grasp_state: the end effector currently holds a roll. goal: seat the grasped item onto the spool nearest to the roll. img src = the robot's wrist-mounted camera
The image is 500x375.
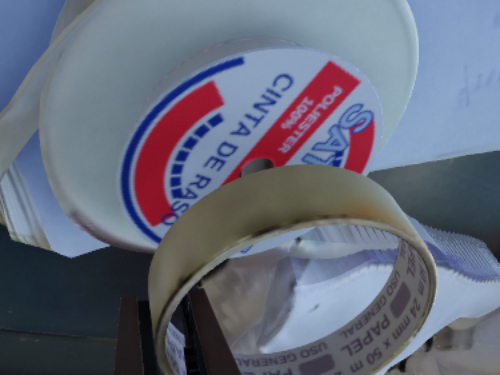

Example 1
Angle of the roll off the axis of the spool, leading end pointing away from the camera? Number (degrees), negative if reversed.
13
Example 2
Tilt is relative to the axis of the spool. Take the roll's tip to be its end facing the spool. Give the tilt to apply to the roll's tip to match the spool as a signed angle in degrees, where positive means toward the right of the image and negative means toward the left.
-2°
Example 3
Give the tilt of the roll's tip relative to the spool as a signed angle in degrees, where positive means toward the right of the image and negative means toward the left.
+2°
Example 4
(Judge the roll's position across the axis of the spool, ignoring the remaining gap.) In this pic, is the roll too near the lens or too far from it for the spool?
Too far
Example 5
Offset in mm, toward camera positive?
-24 mm
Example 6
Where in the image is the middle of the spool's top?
x=258, y=171
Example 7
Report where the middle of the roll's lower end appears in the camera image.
x=283, y=277
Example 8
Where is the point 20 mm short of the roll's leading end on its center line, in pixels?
x=302, y=327
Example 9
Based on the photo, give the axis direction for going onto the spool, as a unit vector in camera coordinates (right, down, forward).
[-0.37, -0.71, 0.60]
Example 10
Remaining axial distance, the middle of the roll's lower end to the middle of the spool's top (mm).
21 mm
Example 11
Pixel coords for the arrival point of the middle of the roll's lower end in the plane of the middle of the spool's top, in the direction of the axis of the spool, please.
x=260, y=225
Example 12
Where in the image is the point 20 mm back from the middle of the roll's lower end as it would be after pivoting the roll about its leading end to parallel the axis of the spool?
x=308, y=333
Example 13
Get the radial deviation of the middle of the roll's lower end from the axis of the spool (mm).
25 mm
